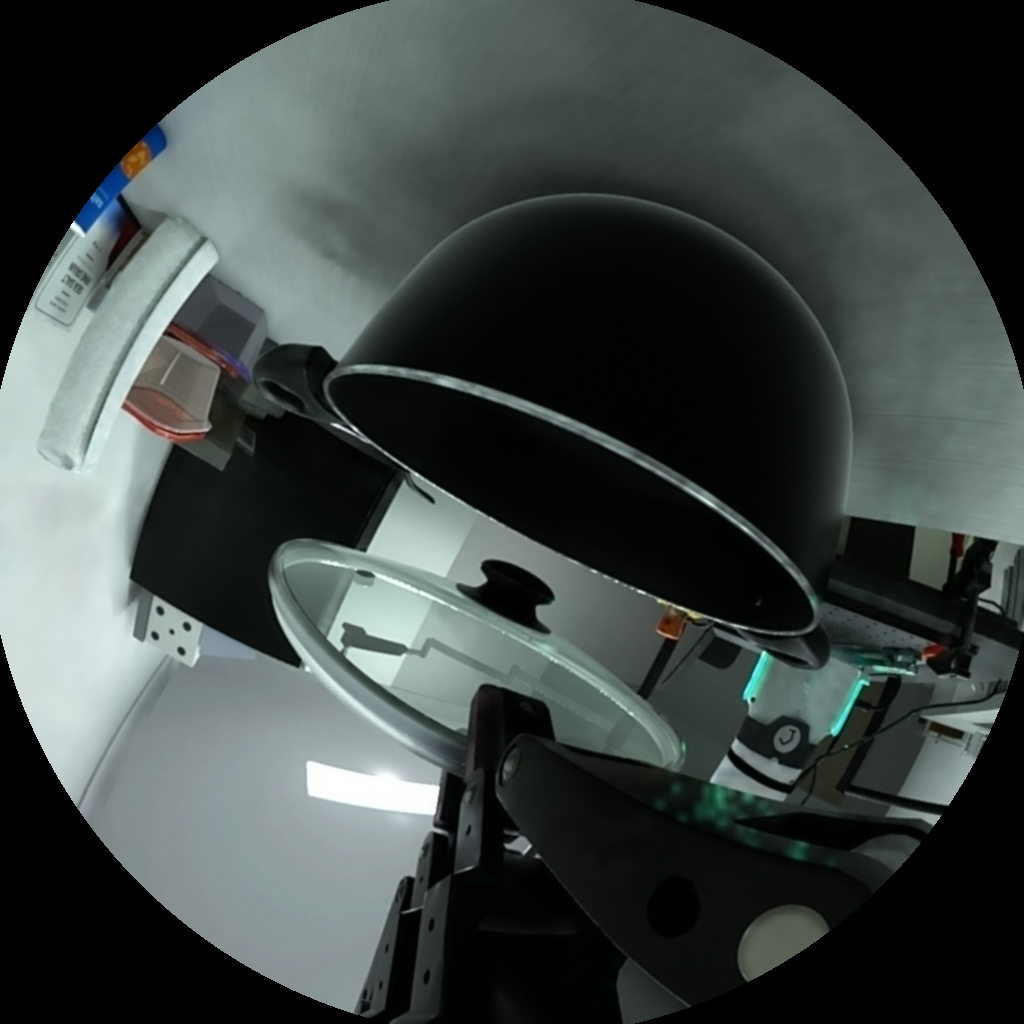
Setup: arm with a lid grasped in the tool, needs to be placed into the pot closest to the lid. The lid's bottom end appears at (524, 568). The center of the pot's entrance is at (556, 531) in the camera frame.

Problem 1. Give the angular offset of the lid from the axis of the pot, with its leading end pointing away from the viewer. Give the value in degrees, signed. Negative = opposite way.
1

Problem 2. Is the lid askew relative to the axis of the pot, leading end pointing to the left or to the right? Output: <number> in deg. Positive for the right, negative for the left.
0

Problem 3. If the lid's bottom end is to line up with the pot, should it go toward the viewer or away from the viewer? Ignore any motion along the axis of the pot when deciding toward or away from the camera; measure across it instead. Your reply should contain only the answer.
toward
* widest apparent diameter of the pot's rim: 538 px
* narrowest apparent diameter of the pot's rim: 111 px
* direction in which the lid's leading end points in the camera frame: [0.46, -0.88, 0.13]

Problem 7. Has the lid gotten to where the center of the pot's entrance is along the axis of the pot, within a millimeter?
no
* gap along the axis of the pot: 23.4 mm
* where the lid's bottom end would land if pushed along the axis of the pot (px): (542, 532)
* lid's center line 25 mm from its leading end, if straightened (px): (503, 607)
